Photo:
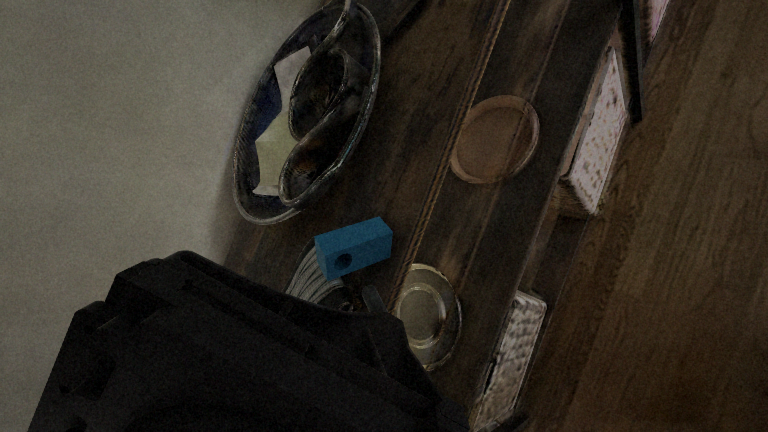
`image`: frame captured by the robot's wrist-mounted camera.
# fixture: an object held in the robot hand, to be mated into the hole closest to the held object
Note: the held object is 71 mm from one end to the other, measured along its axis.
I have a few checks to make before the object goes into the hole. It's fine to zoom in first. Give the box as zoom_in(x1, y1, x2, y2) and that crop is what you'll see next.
zoom_in(290, 220, 390, 320)
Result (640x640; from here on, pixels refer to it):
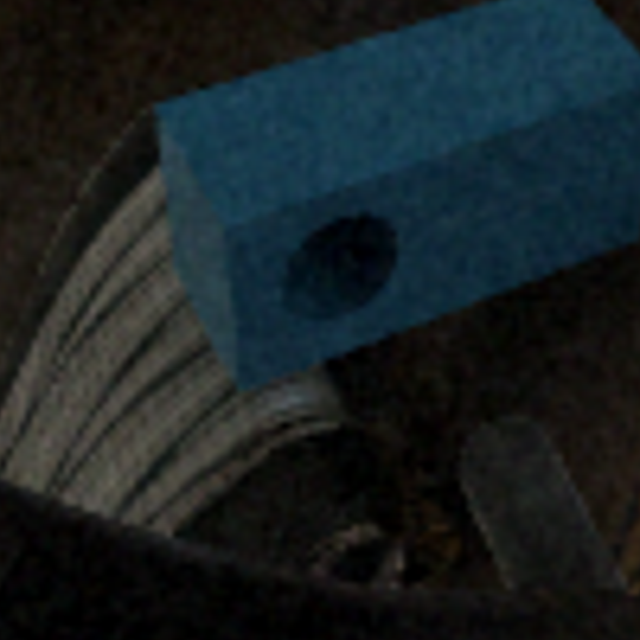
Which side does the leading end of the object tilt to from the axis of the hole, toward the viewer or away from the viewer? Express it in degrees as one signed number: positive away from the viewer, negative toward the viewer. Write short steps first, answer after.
Leading end at (498, 447)
10 mm back along its center line: (531, 515)
If it were straight, that would be at (543, 517)
The difference has a component of 7.1 px toward the viewer
At about 4.98 px/mm, that's 7.1 / 4.98 = 1.4 mm
Its rear end leans asin(1.4 / 10) = 8° that way, so its leading end points away from the viewer
Final answer: 8
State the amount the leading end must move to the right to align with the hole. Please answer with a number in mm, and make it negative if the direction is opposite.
-4.0
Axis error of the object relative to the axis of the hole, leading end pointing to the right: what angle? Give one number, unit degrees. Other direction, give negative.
5
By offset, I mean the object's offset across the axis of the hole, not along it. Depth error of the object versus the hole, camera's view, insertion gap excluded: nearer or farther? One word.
farther
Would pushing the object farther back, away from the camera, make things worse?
Yes
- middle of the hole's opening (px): (341, 268)
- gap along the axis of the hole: 28.2 mm
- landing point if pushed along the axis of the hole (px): (386, 274)
